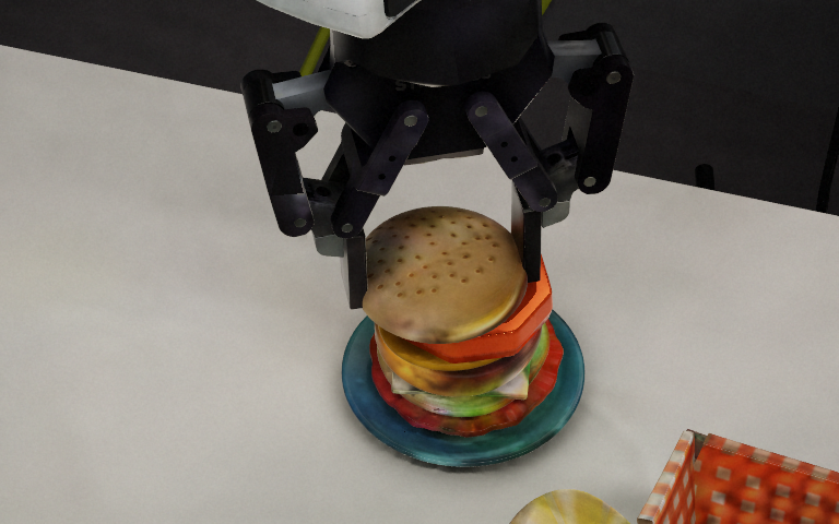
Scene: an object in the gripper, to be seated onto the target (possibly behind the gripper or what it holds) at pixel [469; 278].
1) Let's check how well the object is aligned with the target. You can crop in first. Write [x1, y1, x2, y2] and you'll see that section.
[240, 70, 600, 430]
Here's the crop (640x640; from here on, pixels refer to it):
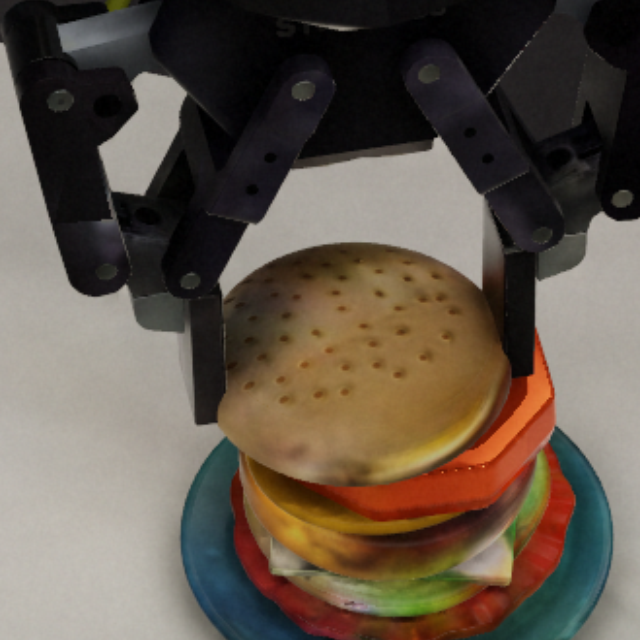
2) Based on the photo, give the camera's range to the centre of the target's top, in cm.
88.9 cm
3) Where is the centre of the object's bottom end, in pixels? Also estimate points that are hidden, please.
[355, 381]
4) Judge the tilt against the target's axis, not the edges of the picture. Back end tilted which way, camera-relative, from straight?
Away from the camera.
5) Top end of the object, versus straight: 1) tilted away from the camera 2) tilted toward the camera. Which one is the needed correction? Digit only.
2
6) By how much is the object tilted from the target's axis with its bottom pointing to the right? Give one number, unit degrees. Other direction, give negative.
+1
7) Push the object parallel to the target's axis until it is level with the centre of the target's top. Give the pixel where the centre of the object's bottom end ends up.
[354, 391]
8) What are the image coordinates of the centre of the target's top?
[407, 370]
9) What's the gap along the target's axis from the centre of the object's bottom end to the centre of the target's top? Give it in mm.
3.0 mm
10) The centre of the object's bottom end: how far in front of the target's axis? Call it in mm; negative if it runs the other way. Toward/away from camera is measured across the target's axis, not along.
+6.4
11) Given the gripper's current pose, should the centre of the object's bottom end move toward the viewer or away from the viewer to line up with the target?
Away
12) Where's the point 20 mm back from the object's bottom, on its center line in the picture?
[354, 313]
